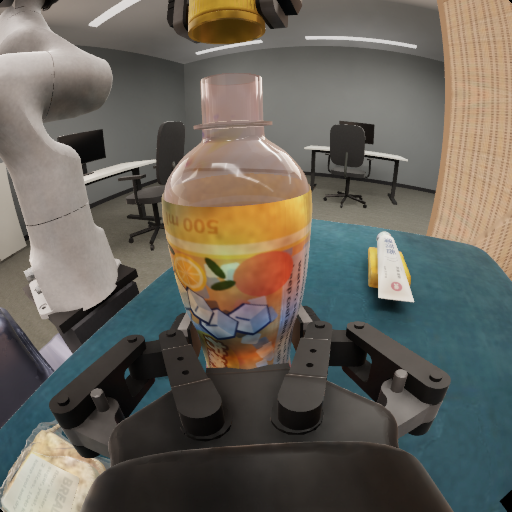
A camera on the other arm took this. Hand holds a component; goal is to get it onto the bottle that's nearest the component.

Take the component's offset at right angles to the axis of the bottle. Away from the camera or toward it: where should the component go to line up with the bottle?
Away from it

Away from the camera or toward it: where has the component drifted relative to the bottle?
Toward it

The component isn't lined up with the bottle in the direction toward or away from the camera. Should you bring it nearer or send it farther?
Farther

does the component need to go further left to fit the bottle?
no
